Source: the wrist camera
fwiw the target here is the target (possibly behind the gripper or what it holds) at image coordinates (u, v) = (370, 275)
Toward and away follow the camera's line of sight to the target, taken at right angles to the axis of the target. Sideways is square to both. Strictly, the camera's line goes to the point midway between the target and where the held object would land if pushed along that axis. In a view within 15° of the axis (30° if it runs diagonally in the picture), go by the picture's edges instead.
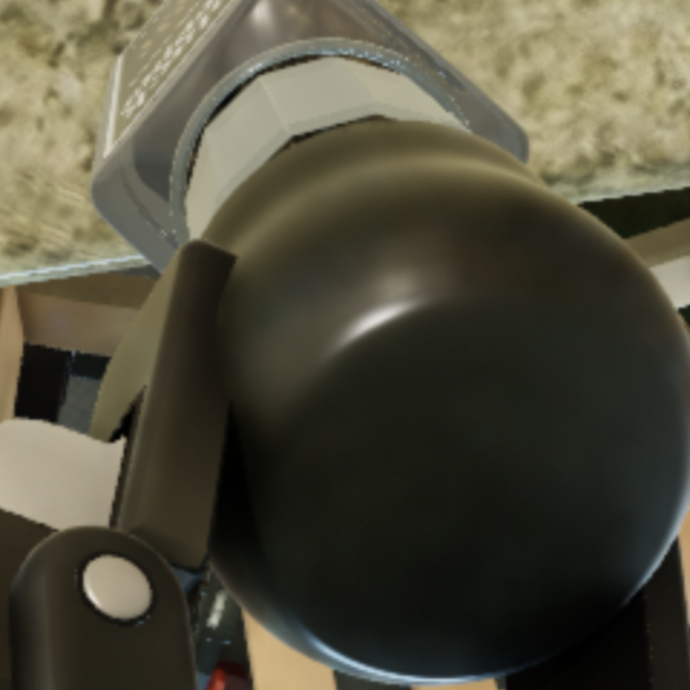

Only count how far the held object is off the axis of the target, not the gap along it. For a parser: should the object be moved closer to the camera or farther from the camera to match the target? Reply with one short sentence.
It should be moved closer to the camera.

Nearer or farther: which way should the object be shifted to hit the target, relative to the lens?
Nearer

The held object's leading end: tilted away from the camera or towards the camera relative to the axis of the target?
Towards

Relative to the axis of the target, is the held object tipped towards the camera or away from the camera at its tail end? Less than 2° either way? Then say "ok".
Away
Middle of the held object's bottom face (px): [387, 323]
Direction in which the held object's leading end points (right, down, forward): [-0.15, -0.32, 0.93]
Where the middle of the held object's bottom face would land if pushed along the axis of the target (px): [375, 298]
